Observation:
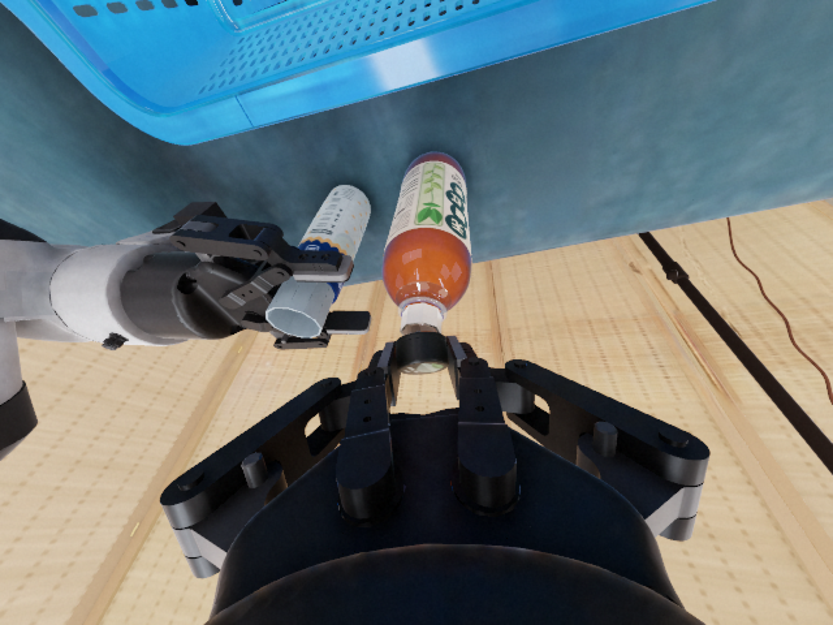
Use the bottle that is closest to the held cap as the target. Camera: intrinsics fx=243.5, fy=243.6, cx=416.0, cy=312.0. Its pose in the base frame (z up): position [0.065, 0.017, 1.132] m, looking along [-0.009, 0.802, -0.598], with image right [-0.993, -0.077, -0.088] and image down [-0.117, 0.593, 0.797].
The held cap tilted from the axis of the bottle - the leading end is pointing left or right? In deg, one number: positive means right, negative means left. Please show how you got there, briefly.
Leading end at [420, 341]
10 mm back along its center line: [422, 357]
If it were straight, that would be at [419, 356]
The difference has a component of 3.1 px right
At about 1.72 px/mm, that's 3.1 / 1.72 = 1.8 mm
Its rear end leans asin(1.8 / 10) = 10° that way, so its leading end points left
=> -10

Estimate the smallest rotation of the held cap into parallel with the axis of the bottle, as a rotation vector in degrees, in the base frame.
[8, 11, 0]

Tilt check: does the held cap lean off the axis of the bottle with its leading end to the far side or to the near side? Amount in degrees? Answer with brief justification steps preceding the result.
If it were straight, the held cap would be seen about 60° from end-on
It's seen about 69° from end-on
Its rear end leans 69 - 60 = 9° to the far side, so its leading end points to the near side
=> 9 degrees to the near side

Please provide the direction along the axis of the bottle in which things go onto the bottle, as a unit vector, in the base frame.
[0.00, 0.00, -1.00]

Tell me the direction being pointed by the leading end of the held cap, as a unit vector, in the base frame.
[0.18, -0.15, -0.97]
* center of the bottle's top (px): [420, 333]
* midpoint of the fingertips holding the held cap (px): [422, 357]
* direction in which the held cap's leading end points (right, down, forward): [-0.09, -0.88, 0.46]
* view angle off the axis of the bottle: 58 degrees
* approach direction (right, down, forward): [0.09, -0.80, 0.60]
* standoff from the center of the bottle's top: 3.9 mm
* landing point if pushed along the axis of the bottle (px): [421, 335]
